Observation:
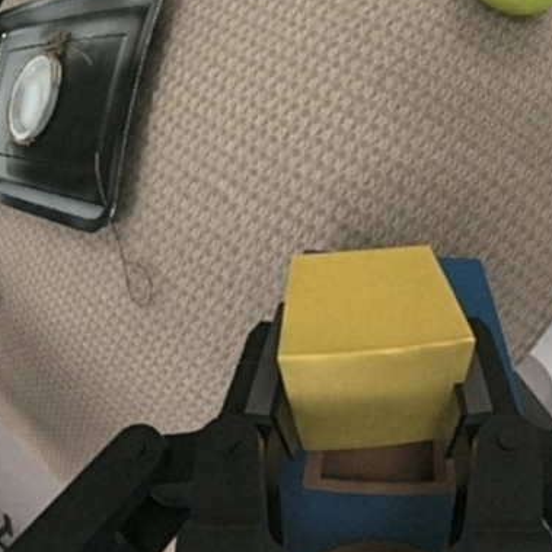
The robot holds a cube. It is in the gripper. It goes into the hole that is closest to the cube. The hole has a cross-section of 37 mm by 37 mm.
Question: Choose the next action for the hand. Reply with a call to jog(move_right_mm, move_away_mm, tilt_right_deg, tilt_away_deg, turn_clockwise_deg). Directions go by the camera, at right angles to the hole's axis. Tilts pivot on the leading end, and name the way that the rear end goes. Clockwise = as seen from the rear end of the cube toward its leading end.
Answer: jog(6.3, -3.3, 5, -7, 8)
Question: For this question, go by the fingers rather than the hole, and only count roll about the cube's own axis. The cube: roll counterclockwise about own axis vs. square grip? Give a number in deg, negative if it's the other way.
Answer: 6.1
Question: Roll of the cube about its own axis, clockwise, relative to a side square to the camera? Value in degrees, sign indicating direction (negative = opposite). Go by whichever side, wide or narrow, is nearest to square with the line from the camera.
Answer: -5.7
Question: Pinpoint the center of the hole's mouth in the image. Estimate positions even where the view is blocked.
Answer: (384, 426)
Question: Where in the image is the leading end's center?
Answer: (369, 392)
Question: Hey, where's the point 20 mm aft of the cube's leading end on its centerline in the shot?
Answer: (369, 343)
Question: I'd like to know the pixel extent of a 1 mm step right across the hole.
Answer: 3.3
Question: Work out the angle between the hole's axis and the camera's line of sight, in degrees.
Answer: 23.7
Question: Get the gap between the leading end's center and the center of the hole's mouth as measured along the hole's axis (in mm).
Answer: 15
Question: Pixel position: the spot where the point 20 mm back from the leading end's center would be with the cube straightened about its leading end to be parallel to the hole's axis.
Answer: (375, 352)
